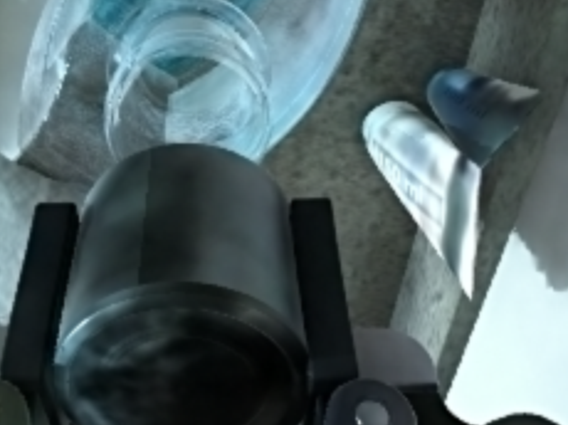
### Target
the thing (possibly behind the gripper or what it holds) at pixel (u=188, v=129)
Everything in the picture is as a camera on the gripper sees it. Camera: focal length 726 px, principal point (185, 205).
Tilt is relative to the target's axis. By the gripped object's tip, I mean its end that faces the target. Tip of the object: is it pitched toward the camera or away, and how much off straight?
Toward, 8°
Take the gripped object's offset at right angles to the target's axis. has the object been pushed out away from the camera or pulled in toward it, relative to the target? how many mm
pushed out away from the camera, 17 mm
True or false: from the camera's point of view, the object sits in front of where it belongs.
False
